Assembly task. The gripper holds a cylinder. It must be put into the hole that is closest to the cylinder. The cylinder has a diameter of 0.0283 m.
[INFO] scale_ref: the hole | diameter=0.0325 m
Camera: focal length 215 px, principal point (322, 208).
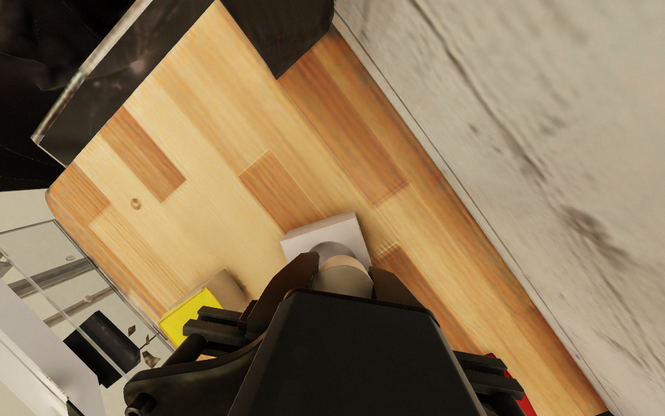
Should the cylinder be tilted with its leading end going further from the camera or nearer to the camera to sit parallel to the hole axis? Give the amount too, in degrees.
15° nearer
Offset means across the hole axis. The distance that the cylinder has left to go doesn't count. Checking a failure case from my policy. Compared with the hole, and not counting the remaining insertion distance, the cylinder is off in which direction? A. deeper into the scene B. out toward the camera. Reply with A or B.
A
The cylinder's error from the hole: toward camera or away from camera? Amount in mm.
Away from camera, 1.8 mm.
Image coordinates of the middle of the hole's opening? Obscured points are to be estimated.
(330, 267)
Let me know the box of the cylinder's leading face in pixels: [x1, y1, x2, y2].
[316, 254, 368, 307]
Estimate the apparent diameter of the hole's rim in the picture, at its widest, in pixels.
54
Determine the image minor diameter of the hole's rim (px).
50
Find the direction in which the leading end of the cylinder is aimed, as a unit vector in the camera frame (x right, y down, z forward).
[0.07, 0.08, 0.99]
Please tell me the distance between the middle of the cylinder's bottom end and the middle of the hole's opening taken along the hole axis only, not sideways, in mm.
12.0
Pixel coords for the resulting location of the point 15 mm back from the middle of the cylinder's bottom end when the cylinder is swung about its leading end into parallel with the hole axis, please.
(342, 297)
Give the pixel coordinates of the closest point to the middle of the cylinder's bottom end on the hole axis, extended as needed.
(329, 277)
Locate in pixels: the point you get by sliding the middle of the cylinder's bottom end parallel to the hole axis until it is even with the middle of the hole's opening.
(342, 270)
